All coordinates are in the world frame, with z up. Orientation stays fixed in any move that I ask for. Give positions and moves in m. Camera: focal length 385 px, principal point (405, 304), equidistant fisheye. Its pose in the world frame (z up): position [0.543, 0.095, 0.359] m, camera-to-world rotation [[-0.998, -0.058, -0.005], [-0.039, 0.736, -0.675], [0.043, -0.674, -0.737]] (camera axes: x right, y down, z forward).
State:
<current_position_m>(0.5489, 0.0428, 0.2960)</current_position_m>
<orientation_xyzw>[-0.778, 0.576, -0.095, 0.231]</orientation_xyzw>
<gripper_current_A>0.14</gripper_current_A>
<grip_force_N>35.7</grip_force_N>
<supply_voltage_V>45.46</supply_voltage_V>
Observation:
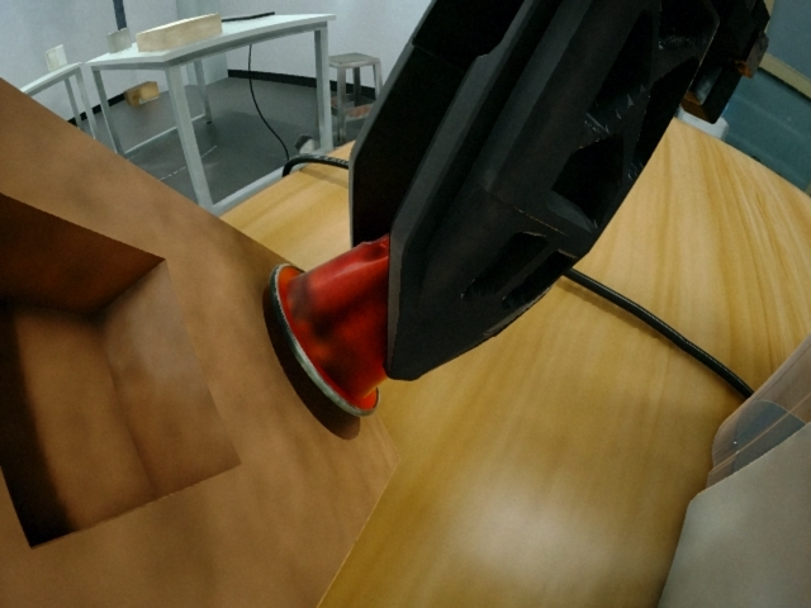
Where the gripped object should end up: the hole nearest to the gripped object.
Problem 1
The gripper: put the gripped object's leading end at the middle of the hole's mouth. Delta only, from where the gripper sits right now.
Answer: (0.0025, 0.0018, -0.0048)
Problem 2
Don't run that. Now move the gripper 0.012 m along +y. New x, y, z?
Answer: (0.5489, 0.0548, 0.2960)
